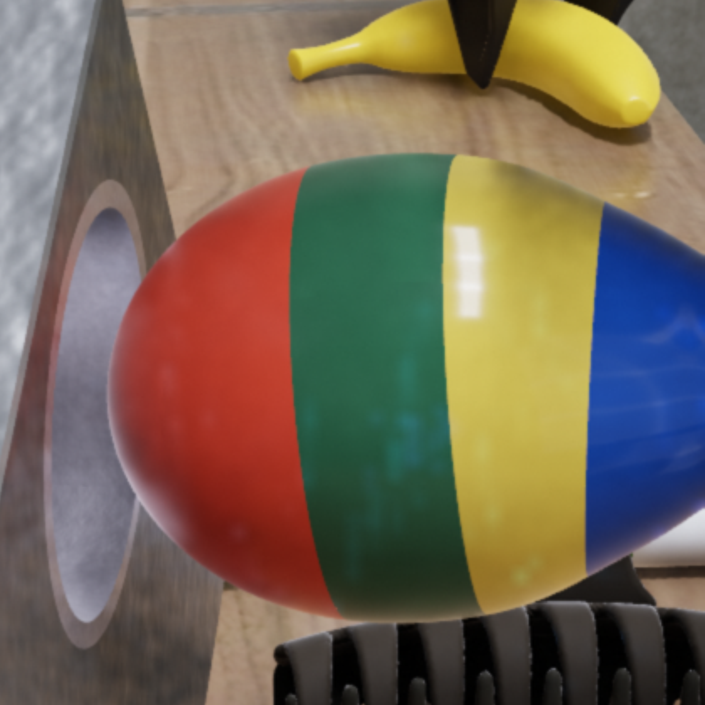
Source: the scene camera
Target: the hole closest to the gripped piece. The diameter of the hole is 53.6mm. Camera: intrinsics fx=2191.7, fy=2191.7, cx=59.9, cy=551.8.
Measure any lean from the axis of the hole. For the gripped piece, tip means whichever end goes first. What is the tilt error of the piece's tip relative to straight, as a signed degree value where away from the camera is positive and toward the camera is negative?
+2°
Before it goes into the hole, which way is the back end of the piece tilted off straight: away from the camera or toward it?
The back end is tilted 2° toward the camera.
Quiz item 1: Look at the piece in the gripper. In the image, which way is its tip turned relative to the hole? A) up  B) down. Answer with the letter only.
B
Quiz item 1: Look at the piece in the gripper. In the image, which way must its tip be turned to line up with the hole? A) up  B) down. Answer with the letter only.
A
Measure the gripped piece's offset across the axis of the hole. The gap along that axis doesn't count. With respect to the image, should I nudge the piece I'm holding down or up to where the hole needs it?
down
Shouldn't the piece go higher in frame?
No
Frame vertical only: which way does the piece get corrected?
Toward the bottom
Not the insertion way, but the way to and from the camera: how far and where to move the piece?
5 mm farther from the camera
